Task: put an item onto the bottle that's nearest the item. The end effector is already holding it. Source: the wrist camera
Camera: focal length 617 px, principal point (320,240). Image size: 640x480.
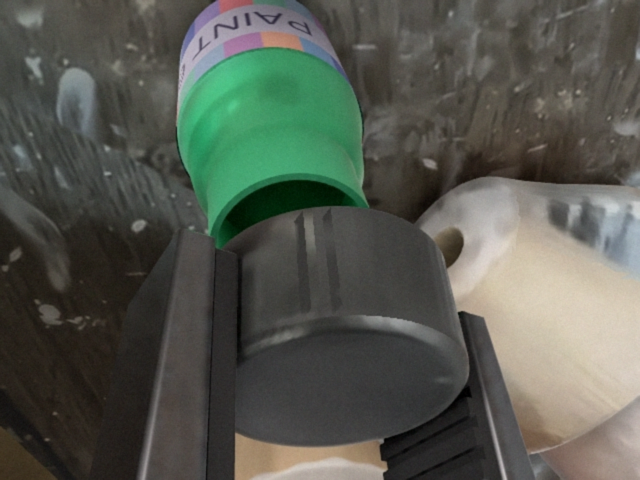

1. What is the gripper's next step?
Swing the item's rear end 6.3° right and 11.3° toward the camera, pivoting on its leading end. Shift the item 3.3 mm left and 1.9 mm away from the camera. Then guide it straight on.
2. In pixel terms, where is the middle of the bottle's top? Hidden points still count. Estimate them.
(293,245)
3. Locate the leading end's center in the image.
(325,288)
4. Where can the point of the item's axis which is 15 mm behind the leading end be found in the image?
(334,380)
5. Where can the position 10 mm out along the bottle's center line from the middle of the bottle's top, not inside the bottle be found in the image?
(301,284)
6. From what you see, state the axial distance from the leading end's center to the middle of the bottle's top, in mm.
14.1 mm
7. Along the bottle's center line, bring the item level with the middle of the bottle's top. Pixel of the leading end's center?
(311,231)
